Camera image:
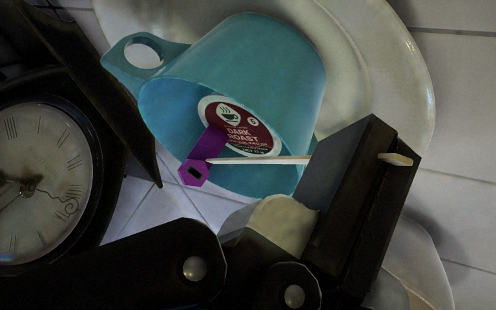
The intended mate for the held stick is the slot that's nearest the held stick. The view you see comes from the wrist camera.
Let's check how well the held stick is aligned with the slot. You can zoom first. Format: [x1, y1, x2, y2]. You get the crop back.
[160, 100, 260, 200]
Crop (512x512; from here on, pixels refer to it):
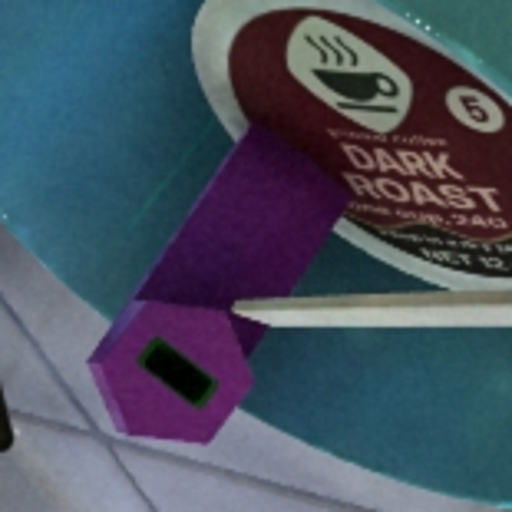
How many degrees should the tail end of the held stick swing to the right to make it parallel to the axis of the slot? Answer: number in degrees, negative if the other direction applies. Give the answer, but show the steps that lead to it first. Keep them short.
Leading end at (255, 313)
50 mm back along its center line: (388, 312)
If it were straight, that would be at (338, 308)
The difference has a component of 50.8 px to the right
At about 12.26 px/mm, that's 50.8 / 12.26 = 4.1 mm
Its tail end leans asin(4.1 / 50) = 5° that way, so its leading end points to the left
Final answer: -5
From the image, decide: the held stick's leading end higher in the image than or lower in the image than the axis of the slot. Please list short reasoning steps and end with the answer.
Leading end at (255, 313), slot at (178, 372)
Gap along the axis ≈ 0.5 mm
Pushed straight in, it lands at (254, 313)
Its miss has a component of 59.4 px toward the top of the picture
Scale that way ≈ 10.32 px/mm
Offset = 59.4 / 10.32 = 5.8 mm
Final answer: Higher
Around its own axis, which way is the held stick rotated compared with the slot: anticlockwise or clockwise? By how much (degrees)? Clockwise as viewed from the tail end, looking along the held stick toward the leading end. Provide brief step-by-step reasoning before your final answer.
Across its leading end, its midline runs from (253, 319) to (257, 307)
Matched to the slot, that would run from (251, 318) to (259, 308)
So it's rolled about 19° anticlockwise
Final answer: Anticlockwise, 19°
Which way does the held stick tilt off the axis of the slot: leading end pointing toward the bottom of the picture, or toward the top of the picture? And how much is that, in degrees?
0°
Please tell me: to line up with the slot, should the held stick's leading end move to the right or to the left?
Left
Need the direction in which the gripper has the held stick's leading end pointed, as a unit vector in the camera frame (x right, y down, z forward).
[-0.28, 0.01, 0.96]
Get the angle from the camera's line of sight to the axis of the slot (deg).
6°
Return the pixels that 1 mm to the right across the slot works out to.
10.3
